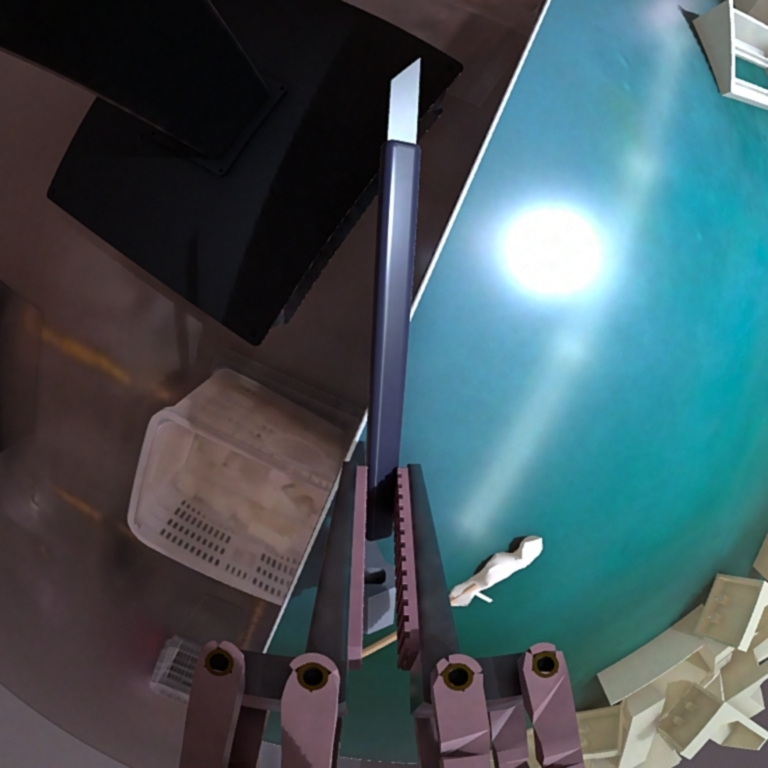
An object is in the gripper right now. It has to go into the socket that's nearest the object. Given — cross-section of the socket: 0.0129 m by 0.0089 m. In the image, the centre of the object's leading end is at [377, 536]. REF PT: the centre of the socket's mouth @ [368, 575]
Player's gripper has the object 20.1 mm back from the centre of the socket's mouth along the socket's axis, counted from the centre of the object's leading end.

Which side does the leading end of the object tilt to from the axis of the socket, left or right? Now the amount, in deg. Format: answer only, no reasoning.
Left, 1.2 degrees
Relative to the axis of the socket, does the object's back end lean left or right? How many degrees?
Right, 1.2 degrees
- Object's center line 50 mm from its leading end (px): [385, 402]
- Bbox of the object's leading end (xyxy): [362, 529, 392, 543]
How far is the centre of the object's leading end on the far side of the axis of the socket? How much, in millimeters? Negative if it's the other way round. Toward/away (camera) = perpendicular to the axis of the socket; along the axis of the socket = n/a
-0.1
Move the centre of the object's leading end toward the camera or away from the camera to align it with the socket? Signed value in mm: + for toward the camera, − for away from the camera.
-0.1
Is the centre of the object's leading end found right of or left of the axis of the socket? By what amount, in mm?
Right, 2.8 mm
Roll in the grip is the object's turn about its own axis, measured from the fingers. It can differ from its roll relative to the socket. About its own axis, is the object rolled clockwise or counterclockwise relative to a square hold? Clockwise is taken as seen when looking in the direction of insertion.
Counterclockwise
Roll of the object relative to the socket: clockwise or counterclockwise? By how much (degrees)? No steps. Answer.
Counterclockwise, 21.7 degrees
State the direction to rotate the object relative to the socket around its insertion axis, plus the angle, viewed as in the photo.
clockwise, 21.7°
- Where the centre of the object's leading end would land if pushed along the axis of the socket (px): [376, 576]
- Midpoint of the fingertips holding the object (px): [380, 491]
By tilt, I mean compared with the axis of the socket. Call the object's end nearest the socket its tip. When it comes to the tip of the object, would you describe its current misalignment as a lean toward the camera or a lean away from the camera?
Away
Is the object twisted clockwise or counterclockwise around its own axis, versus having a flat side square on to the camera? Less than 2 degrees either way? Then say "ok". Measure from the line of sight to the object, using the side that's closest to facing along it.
Counterclockwise
